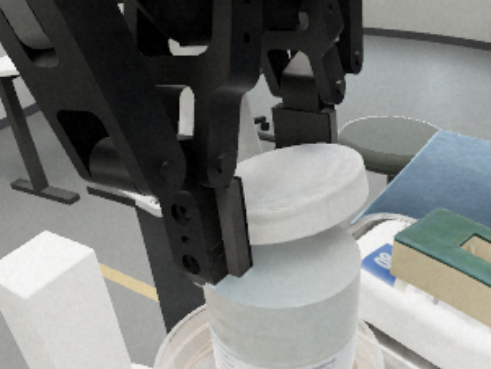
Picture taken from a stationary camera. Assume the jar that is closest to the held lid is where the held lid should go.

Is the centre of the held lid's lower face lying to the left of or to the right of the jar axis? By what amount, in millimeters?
3.5 mm right
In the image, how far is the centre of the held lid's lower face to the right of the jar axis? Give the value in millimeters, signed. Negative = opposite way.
3.5
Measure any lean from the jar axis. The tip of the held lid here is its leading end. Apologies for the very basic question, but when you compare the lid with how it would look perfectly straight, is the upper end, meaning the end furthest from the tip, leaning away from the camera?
Yes
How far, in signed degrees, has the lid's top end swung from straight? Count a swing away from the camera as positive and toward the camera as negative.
+6°
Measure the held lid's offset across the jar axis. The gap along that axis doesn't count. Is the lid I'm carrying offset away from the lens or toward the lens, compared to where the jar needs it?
It's offset away from the lens.
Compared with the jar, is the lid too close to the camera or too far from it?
Too far
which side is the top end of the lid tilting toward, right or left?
left
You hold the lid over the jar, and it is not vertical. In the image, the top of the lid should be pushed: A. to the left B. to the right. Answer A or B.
B
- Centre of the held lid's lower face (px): [288, 203]
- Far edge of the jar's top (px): [278, 213]
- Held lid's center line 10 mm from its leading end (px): [279, 174]
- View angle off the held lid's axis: 68°
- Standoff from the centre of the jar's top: 7.0 mm
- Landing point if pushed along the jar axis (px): [289, 222]
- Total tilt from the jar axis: 12°
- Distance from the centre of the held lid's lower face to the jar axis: 18.0 mm
